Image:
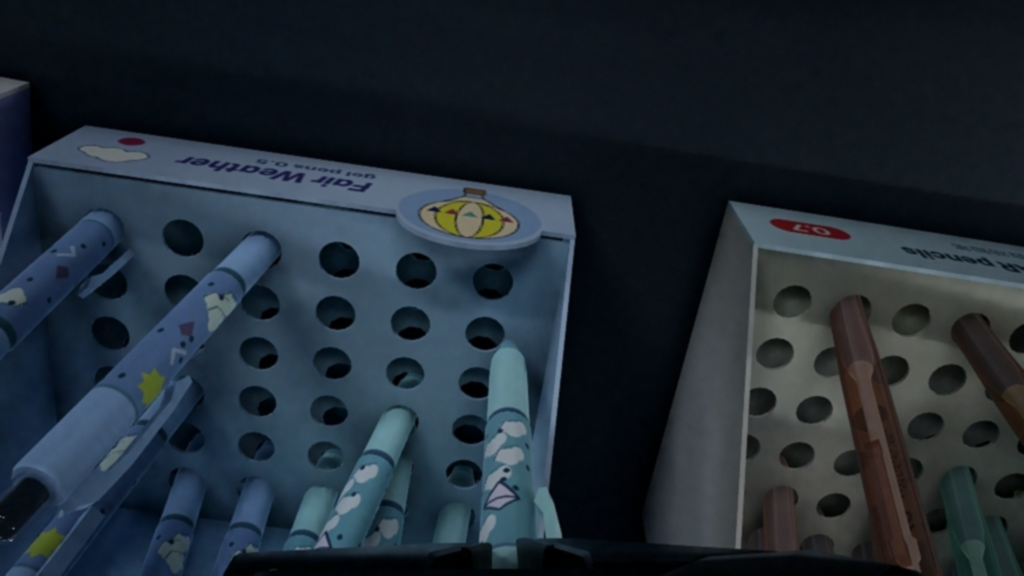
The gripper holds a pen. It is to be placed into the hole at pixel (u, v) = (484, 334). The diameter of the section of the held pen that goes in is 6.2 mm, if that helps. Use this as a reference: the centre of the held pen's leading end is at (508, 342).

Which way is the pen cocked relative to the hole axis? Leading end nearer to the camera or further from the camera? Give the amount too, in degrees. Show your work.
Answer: If it were straight, the pen would be seen about 29° from end-on
It's seen about 24° from end-on
Its back end leans 29 - 24 = 5° nearer to the camera, so its leading end points further from the camera
Answer: 5 degrees further
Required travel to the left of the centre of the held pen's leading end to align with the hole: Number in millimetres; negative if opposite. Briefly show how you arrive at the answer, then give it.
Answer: Leading end at (508, 342), hole at (484, 334)
Gap along the axis ≈ 1.7 mm
Pushed straight in, it lands at (508, 340)
Its miss has a component of 23.5 px to the right
Scale that way ≈ 3.38 px/mm
Offset = 23.5 / 3.38 = 7.0 mm
Answer: 7.0
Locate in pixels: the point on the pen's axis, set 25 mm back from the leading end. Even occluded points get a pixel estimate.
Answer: (508, 380)
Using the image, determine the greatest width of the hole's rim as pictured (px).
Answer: 40
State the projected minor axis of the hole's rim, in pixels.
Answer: 35
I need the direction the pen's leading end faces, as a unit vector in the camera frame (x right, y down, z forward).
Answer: [-0.01, -0.34, 0.94]
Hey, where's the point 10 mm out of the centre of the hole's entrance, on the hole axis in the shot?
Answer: (483, 351)
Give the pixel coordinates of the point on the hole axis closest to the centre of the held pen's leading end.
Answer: (484, 337)
